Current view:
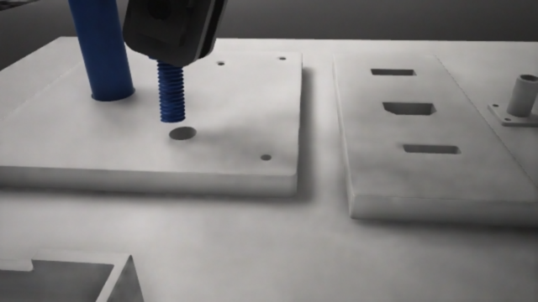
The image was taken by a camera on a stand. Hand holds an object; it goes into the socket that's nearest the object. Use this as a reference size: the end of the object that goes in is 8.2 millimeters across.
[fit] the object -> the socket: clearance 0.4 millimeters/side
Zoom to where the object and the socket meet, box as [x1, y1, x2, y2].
[130, 50, 240, 160]
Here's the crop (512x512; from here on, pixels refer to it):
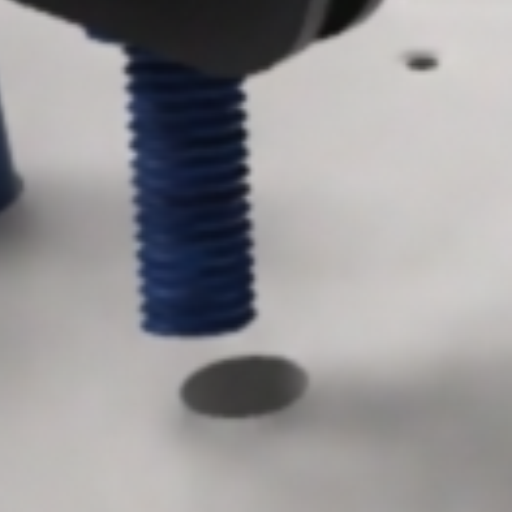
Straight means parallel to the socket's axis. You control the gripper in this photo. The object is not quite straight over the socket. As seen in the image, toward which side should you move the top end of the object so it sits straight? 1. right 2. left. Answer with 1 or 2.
2
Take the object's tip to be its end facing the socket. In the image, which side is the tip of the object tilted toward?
Left
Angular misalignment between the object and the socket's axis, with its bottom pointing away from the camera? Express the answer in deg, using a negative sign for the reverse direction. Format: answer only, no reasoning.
-12
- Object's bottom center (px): x=199, y=323
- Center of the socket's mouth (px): x=244, y=385
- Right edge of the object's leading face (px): x=257, y=321
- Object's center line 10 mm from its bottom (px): x=191, y=186
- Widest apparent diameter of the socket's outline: 126 px
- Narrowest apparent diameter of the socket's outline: 59 px
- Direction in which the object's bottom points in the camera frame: [-0.02, 0.94, 0.33]
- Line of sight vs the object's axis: 75 degrees
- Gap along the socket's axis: 5 mm
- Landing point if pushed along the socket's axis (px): x=208, y=385
